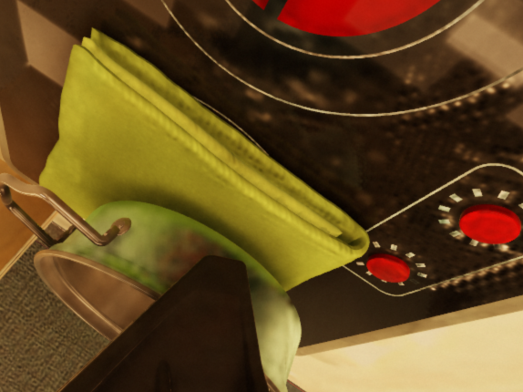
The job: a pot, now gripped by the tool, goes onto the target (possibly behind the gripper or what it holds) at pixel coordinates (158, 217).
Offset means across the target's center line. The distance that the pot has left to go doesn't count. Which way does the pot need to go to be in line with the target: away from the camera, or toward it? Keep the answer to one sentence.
It needs to go toward the camera.
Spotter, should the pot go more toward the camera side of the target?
Yes
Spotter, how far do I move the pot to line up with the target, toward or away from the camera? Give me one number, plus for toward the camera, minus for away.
+7.0 mm
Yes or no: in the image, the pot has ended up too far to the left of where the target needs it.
No
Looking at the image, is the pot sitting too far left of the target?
No
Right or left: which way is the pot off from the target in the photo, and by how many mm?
Right, 23.1 mm
